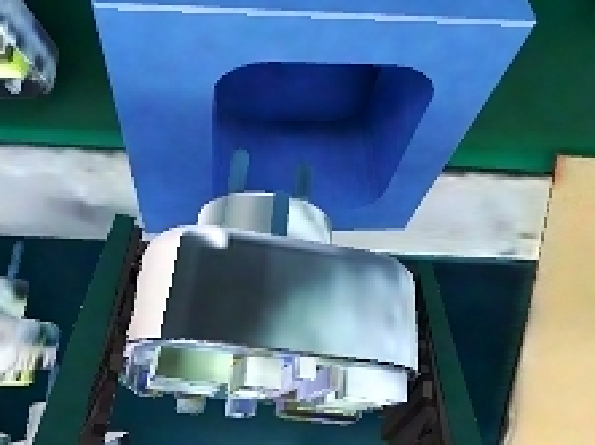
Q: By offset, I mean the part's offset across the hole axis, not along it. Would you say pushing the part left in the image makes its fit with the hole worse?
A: Yes
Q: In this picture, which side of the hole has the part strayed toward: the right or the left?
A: It has strayed toward the left.
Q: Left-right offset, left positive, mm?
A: 11.2 mm
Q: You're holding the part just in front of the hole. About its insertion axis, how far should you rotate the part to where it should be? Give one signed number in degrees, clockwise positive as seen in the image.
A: -8.8°
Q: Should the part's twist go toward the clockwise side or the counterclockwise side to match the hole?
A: counterclockwise
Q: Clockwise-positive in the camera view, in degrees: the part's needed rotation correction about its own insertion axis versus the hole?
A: -8.8°
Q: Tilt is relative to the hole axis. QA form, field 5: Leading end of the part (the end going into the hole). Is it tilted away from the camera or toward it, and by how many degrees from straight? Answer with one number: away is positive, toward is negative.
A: -2.2°
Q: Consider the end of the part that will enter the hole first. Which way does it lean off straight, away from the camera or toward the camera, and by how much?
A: Toward the camera, 2.2°
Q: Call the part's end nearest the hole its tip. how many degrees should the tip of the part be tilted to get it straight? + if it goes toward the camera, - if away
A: -2.2°
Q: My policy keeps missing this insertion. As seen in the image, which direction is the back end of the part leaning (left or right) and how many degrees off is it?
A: Left, 7.9 degrees
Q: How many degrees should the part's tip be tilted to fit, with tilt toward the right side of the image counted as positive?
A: -7.9°
